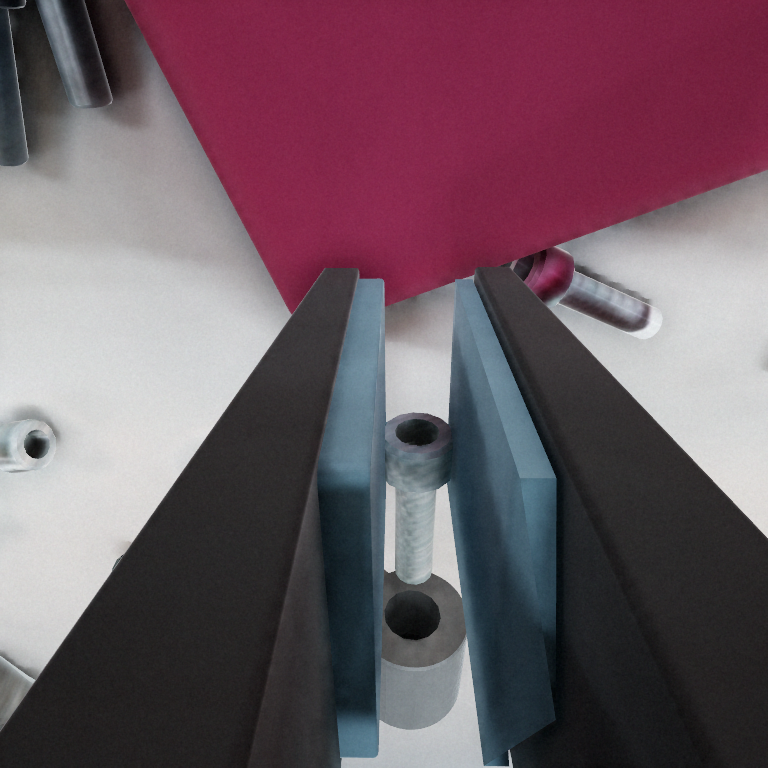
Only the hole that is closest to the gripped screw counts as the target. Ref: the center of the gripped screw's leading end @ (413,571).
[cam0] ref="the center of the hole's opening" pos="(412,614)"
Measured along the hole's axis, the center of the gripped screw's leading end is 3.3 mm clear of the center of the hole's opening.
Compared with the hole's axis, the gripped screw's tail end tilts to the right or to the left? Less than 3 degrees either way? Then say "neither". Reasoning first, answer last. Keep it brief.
Leading end at (413,571)
20 mm back along its center line: (416,468)
If it were straight, that would be at (419,469)
The difference has a component of 3.1 px to the left
At about 7.68 px/mm, that's 3.1 / 7.68 = 0.4 mm
Its tail end leans asin(0.4 / 20) = 1° that way, so its leading end points to the right
Answer: neither
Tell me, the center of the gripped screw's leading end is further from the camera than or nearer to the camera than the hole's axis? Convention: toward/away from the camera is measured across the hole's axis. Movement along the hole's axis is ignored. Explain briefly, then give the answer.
Leading end at (413,571), hole at (412,614)
Gap along the axis ≈ 3.3 mm
Pushed straight in, it lands at (412,585)
Its miss has a component of 28.4 px further from the camera
Scale that way ≈ 5.77 px/mm
Offset = 28.4 / 5.77 = 4.9 mm
Answer: further
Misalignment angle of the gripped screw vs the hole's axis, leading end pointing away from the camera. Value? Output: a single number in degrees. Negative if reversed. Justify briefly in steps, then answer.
If it were straight, the gripped screw would be seen about 39° from end-on
It's seen about 39° from end-on
Its tail end leans 39 - 39 = 0°
Answer: 0
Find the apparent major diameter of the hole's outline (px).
56 px
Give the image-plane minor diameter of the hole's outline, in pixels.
49 px
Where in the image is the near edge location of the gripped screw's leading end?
(412,586)
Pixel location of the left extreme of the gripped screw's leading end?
(394,569)
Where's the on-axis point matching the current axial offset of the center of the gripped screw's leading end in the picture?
(413,599)
